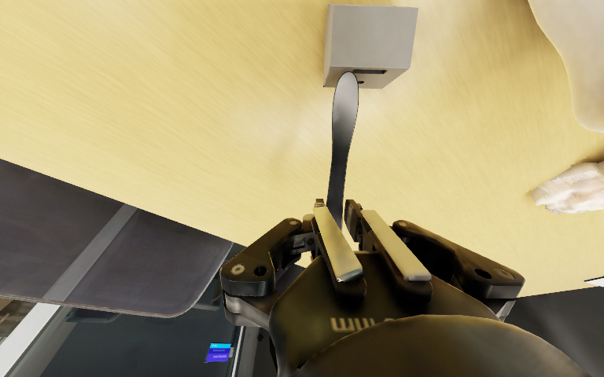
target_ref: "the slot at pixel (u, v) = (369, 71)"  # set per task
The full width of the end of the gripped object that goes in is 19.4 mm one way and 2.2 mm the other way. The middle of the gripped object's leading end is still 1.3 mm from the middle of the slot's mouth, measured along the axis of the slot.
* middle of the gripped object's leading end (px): (348, 71)
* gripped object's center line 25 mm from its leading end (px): (344, 108)
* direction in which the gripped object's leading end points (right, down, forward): [0.04, -0.94, -0.33]
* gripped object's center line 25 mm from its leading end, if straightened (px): (346, 108)
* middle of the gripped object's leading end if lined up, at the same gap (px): (368, 73)
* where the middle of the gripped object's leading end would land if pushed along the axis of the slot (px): (348, 69)
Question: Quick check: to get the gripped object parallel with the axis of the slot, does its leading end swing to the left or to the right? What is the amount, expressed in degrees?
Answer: left, 2 degrees
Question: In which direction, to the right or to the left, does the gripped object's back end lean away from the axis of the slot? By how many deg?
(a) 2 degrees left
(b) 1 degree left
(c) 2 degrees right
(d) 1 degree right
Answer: a
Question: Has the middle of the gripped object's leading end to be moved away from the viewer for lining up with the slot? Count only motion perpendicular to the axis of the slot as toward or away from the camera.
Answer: yes
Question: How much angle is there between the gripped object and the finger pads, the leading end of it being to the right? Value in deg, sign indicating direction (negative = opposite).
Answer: 0
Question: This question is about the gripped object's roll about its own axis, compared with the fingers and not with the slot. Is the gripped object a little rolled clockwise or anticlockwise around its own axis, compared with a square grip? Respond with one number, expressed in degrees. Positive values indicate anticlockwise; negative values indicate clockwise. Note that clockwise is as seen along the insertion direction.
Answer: 0
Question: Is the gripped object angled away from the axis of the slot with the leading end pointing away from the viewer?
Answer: no
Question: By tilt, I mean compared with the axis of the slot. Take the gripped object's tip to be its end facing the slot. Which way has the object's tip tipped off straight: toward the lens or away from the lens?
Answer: Toward the lens, by 7°.
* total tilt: 7 degrees
